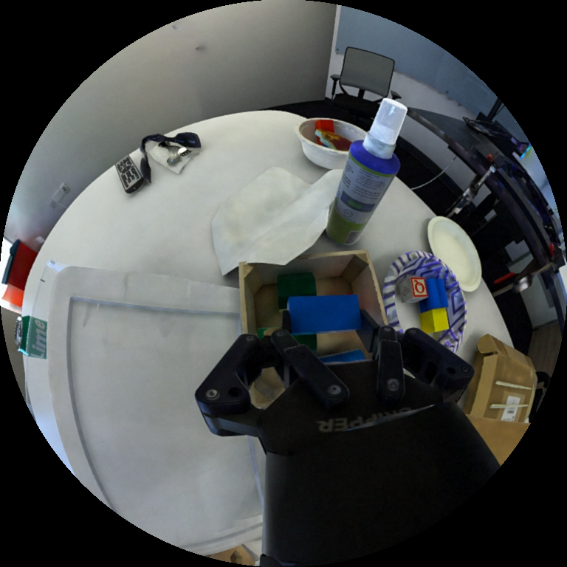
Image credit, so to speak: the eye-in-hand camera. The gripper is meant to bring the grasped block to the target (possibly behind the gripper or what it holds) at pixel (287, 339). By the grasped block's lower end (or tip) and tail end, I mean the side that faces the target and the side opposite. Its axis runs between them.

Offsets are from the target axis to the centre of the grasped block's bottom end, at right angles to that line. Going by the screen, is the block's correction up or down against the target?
The correction is down on the screen.
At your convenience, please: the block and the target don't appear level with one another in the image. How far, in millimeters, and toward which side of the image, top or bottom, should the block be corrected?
Toward the bottom, 18 mm
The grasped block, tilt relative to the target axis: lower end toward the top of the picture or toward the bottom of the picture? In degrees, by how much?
1 deg up
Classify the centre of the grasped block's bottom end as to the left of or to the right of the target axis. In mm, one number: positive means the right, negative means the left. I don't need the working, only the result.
+29
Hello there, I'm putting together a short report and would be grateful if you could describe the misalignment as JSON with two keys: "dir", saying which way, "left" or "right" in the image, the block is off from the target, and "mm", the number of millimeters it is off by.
{"dir": "right", "mm": 29}
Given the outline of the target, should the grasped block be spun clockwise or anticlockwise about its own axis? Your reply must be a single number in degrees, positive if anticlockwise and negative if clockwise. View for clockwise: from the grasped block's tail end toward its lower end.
+3
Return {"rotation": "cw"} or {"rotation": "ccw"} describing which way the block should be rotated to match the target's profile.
{"rotation": "ccw"}
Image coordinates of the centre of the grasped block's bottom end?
(318, 318)
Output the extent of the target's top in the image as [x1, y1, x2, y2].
[257, 331, 316, 346]
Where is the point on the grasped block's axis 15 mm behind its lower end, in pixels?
(322, 315)
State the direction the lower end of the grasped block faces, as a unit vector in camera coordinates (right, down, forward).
[-0.03, 0.32, 0.95]
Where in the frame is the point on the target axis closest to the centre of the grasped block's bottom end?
(287, 338)
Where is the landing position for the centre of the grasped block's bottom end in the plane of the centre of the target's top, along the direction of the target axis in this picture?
(316, 320)
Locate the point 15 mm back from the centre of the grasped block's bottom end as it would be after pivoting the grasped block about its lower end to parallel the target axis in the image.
(322, 315)
